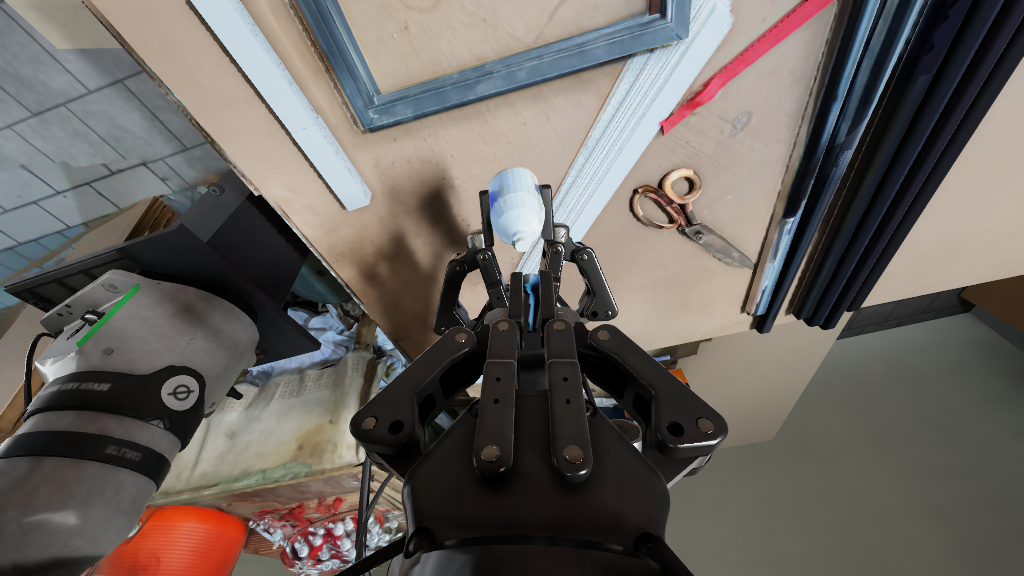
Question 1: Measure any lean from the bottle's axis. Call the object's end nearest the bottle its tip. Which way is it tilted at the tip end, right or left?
right
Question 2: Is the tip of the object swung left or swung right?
It's swung right.
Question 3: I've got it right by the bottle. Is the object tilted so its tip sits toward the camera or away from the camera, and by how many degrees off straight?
Tip toward the camera, 12°
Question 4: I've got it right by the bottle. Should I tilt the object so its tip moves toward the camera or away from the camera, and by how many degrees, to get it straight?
Tip away from the camera, 12°
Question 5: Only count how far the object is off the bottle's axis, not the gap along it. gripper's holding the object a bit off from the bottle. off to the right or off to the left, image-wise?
to the right
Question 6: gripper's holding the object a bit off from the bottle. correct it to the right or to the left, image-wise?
to the left
